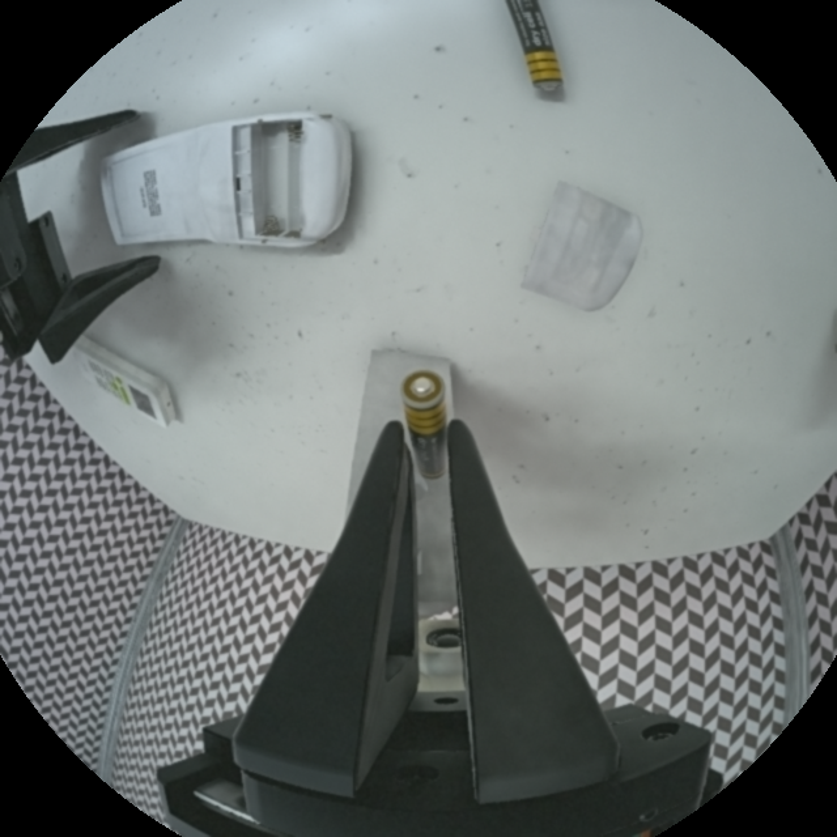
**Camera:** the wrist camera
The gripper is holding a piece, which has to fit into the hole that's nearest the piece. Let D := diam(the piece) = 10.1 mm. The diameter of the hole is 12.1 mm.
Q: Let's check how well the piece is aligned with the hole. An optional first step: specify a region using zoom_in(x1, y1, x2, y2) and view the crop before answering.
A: zoom_in(370, 350, 530, 510)
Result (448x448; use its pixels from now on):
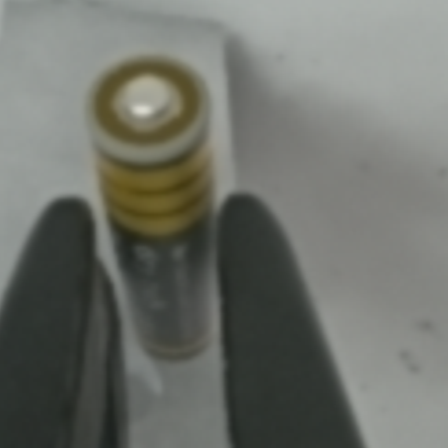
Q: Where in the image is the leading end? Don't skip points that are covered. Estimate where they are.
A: (176, 326)
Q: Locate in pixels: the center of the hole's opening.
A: (110, 382)
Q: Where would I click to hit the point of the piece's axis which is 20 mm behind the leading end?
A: (165, 243)
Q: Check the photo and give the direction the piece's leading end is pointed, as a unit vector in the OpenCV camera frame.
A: [0.09, 0.53, 0.84]
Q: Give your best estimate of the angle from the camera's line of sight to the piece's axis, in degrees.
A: 24.0 degrees
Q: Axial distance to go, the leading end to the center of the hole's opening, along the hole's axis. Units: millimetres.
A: 8.6 mm
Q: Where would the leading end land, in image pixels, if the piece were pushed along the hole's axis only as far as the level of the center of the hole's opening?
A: (164, 361)
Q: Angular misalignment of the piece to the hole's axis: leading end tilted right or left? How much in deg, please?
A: Right, 10.7 degrees
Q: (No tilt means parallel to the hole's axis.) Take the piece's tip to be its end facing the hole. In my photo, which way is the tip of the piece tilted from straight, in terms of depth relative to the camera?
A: Away from the camera
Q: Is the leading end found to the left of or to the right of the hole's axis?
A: Right
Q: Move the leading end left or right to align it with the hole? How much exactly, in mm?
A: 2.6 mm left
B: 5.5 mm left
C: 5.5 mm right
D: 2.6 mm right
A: B
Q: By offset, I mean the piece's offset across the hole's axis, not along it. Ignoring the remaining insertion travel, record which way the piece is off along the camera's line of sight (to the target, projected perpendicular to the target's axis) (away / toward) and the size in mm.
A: Away, 4.9 mm
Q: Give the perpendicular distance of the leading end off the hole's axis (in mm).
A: 7.4 mm
